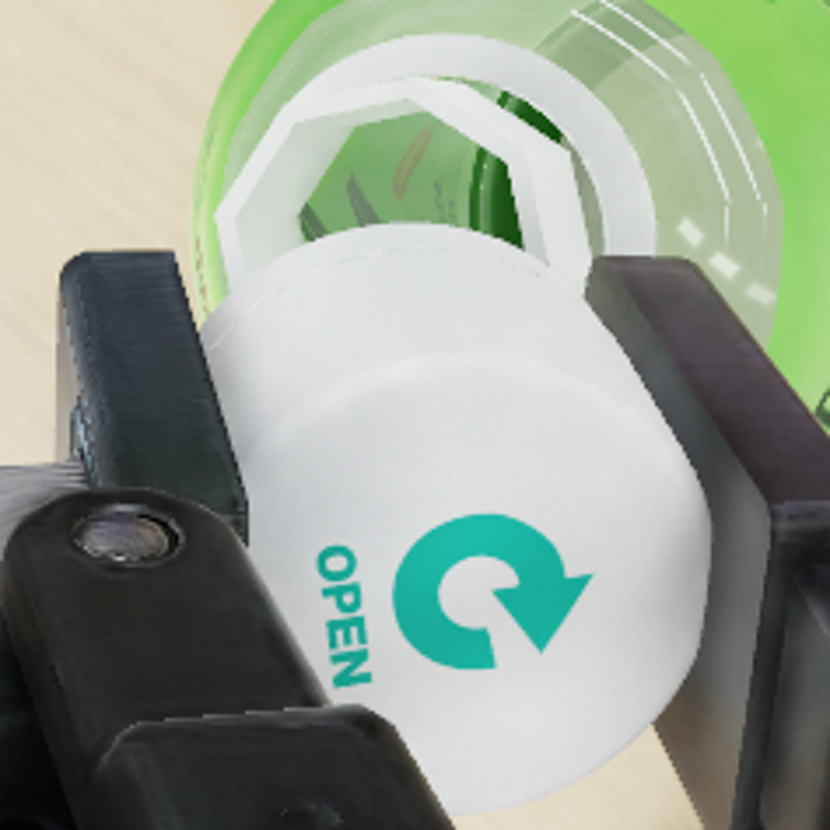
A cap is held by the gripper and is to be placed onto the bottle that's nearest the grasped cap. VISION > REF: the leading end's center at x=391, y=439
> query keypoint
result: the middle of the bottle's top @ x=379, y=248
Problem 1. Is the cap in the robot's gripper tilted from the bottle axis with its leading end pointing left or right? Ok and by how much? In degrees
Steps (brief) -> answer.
Leading end at x=391, y=439
20 mm back along its center line: x=457, y=589
If it were straight, that would be at x=303, y=471
The difference has a component of 140.9 px right
At about 17.54 px/mm, that's 140.9 / 17.54 = 8.0 mm
Its rear end leans asin(8.0 / 20) = 24° that way, so its leading end points left
Final answer: Left, 24°

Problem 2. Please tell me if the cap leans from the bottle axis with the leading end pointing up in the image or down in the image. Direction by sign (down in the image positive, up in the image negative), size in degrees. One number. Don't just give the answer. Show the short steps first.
Leading end at x=391, y=439
20 mm back along its center line: x=457, y=589
If it were straight, that would be at x=303, y=471
The difference has a component of 116.5 px down in the image
At about 17.75 px/mm, that's 116.5 / 17.75 = 6.6 mm
Its rear end leans asin(6.6 / 20) = 19° that way, so its leading end points up in the image
Final answer: -19

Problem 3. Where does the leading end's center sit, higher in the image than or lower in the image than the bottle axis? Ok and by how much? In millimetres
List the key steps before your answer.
Leading end at x=391, y=439, bottle at x=379, y=248
Gap along the axis ≈ 18.8 mm
Pushed straight on, it lands at x=457, y=415
Its miss has a component of 164.2 px down in the image
Scale that way ≈ 14.14 px/mm
Offset = 164.2 / 14.14 = 11.6 mm
Final answer: Lower, 11.6 mm

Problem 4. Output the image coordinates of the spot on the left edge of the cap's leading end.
x=159, y=471

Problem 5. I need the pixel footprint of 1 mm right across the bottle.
13.9
